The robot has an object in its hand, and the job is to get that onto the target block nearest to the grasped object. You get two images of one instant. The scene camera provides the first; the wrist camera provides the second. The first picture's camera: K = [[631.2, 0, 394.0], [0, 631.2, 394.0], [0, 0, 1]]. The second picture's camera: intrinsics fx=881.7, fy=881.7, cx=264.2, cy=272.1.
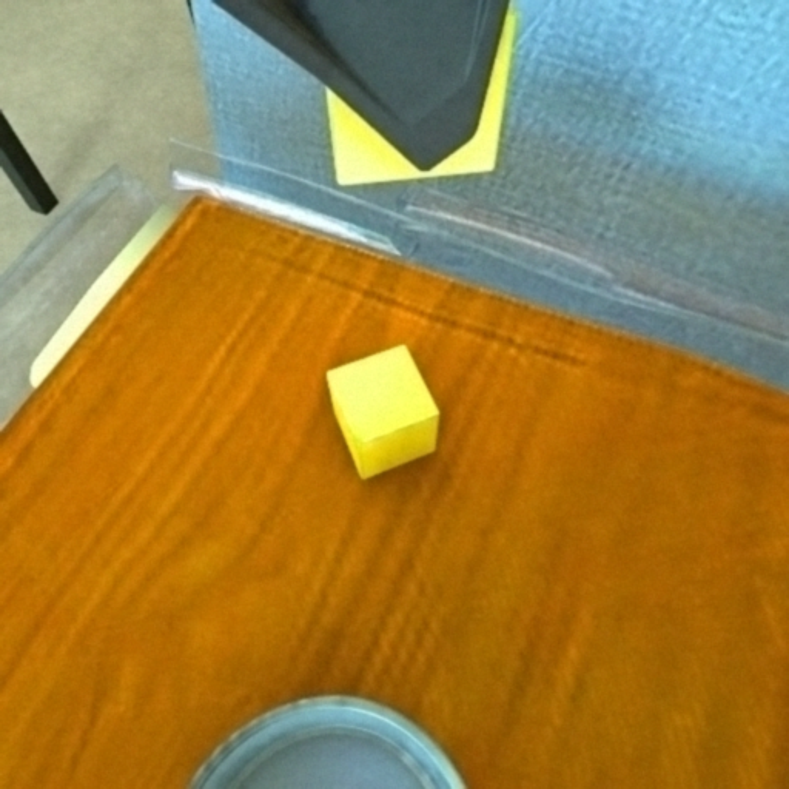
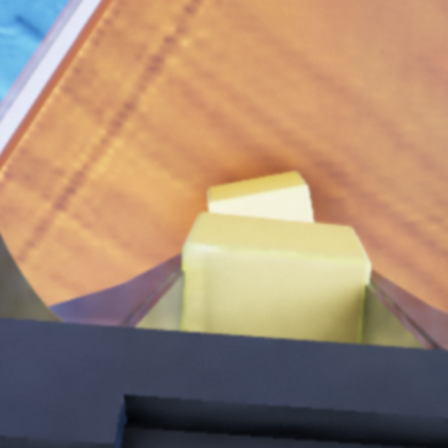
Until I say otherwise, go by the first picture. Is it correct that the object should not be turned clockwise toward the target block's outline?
Yes
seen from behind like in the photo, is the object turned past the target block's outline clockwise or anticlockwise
clockwise
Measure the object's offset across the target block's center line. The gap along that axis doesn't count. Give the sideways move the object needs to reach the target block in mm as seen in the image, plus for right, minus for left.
-8 mm
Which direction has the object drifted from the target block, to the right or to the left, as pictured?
It has drifted to the right.
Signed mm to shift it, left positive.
8 mm
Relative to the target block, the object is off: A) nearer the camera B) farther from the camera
B
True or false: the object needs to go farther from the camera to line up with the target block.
False
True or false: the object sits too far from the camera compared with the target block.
True
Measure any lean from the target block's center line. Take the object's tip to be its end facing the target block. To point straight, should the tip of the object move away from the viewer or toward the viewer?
away
